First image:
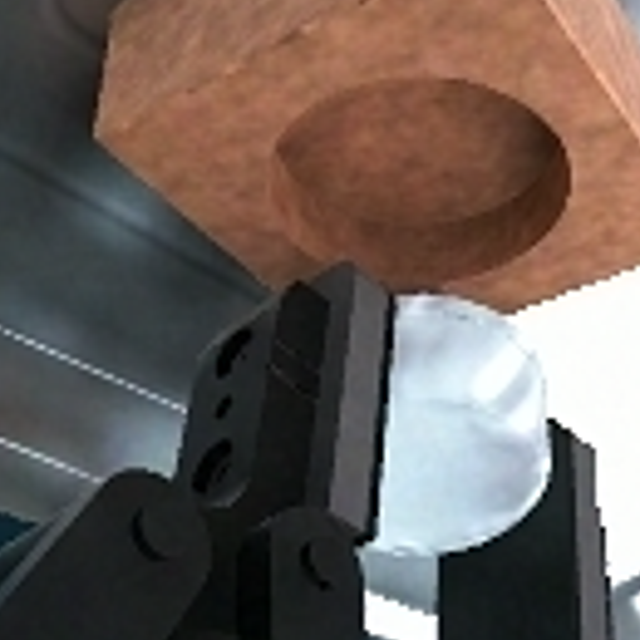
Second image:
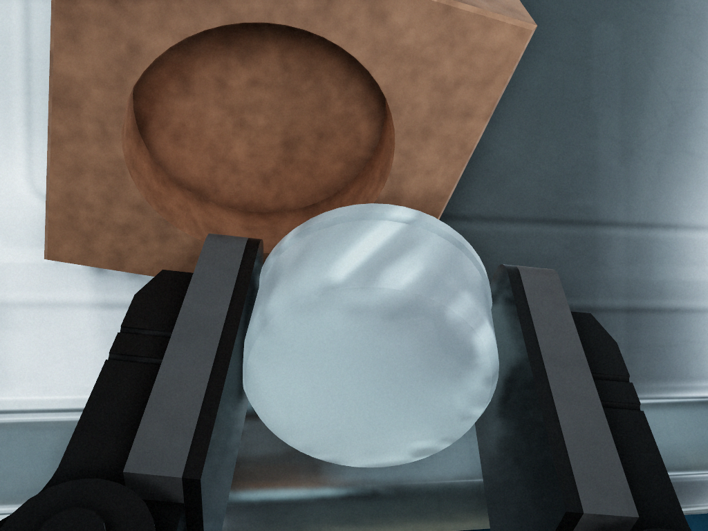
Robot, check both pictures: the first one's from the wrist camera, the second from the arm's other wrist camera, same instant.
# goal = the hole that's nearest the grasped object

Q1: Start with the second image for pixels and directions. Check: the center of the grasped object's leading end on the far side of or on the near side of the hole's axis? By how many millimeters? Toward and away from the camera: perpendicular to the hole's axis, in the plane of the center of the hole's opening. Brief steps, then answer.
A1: The second image: leading end at [372, 301], hole at [261, 152]
The first image: leading end at [419, 384], hole at [417, 190]
Let g be the gap along the axis, d the offset away from the second image's camera, and s the offset to the right in the second image
s ≈ 13.5 mm
In the second image it looks 19.9 mm out along the axis: 0.55 g + 0.83 d - 0.11 s = 19.9
In the first image it looks -0.1 mm across the axis (right is positive): -0.63 d + 0.77 s = -0.1
Solving: g = 13.7 mm, d = 16.7 mm
Final answer: 16.7 mm to the far side
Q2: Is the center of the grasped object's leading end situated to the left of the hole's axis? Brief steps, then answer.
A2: Leading end at [372, 301], hole at [261, 152]
Gap along the axis ≈ 13.9 mm
Pushed straight in, it lands at [362, 237]
Its miss has a component of 92.8 px right
Scale that way ≈ 6.88 px/mm
Offset = 92.8 / 6.88 = 13.5 mm
Final answer: No
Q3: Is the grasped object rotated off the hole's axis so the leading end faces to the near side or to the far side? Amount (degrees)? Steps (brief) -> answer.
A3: If it were straight, the grasped object would be seen about 46° from end-on
It's seen about 37° from end-on
Its rear end leans 46 - 37 = 9° to the near side, so its leading end points to the far side
Final answer: 9° to the far side
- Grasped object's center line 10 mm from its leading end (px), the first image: [421, 443]
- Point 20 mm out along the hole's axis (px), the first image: [419, 325]
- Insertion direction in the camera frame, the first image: [0.01, -0.86, 0.51]
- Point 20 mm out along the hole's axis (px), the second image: [260, 248]
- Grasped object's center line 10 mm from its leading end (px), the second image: [372, 349]
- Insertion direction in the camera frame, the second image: [-0.09, -0.67, 0.73]
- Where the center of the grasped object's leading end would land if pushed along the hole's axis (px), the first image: [418, 298]
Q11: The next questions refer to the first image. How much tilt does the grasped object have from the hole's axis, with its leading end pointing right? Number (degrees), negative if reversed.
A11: -1
